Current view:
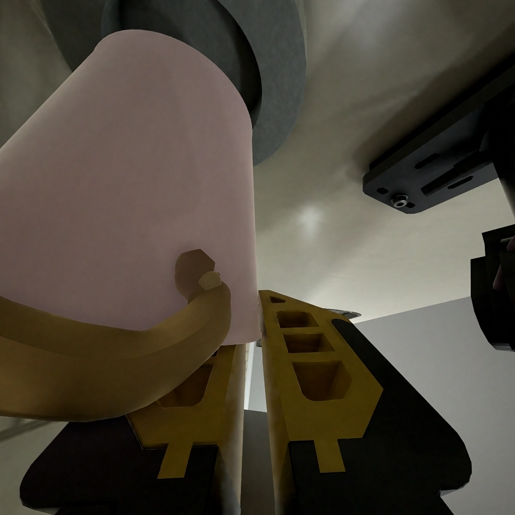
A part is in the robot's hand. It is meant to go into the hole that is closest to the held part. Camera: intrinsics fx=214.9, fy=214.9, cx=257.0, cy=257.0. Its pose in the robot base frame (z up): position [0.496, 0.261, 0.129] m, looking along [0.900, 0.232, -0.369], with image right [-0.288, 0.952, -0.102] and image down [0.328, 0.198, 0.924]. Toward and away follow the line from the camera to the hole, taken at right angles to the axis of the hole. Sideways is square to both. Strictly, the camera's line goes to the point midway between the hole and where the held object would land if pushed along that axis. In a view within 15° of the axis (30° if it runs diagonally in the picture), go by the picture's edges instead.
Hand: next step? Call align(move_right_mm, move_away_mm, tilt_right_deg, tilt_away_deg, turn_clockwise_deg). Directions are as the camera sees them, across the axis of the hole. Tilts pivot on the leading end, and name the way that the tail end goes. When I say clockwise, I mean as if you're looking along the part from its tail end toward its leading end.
align(-1.1, 1.8, -3, -7, 0)
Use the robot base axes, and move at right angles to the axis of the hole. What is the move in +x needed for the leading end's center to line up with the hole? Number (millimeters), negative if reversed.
+1.4
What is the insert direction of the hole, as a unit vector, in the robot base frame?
[0.00, 0.00, -1.00]
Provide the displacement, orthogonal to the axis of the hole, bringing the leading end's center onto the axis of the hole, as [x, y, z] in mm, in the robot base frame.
[1.4, -1.6, 0.0]
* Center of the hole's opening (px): [188, 90]
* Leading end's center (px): [180, 122]
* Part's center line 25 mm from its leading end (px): [167, 166]
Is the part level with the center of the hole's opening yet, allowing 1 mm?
No
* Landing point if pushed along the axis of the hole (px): [191, 88]
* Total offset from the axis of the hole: 2.1 mm
